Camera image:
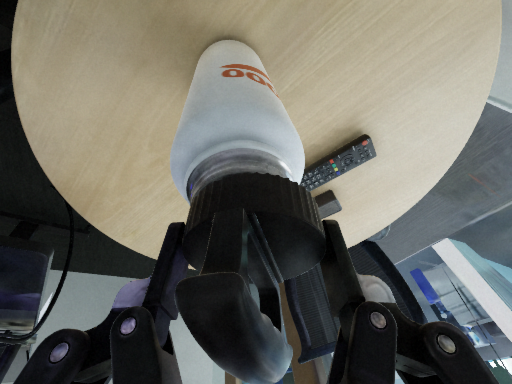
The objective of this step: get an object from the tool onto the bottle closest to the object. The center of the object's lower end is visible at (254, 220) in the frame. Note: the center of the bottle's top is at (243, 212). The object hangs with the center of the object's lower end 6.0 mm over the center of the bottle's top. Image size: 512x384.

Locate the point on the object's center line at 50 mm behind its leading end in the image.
(255, 326)
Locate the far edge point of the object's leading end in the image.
(257, 251)
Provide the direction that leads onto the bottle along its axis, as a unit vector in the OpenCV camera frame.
[-0.12, -0.69, 0.71]
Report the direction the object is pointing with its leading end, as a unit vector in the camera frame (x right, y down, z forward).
[-0.02, -0.71, 0.70]
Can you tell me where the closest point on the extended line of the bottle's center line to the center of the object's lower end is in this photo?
(244, 220)
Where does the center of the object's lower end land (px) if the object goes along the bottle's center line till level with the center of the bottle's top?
(253, 211)
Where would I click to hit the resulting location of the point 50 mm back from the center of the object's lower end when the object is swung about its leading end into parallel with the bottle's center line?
(268, 324)
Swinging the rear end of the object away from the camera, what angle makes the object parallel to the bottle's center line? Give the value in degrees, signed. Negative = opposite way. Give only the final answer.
-1
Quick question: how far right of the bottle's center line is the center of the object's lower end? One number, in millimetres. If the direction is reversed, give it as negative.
5.3
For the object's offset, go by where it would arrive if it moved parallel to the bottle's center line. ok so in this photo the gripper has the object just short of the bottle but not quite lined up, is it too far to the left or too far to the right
too far to the right
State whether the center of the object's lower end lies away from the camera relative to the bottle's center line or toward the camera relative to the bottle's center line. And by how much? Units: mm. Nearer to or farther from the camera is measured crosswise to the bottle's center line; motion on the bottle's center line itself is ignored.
Away, 0.5 mm
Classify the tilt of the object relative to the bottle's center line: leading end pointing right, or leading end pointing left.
Right
